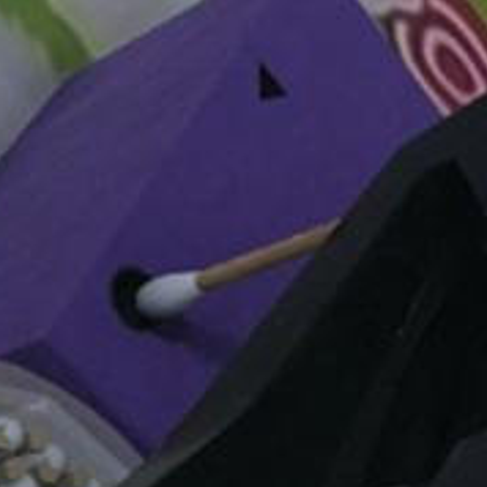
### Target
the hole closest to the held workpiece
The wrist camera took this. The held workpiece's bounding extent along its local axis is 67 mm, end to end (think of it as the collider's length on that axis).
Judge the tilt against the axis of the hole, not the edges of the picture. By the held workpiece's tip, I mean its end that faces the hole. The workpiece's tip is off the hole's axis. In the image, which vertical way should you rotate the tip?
Down

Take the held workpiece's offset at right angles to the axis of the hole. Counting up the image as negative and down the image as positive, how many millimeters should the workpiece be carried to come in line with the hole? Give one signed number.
-0.7 mm

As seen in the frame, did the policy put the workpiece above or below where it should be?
Below

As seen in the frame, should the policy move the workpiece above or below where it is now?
Above

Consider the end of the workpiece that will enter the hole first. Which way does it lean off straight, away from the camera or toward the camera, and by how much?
Away from the camera, 5°
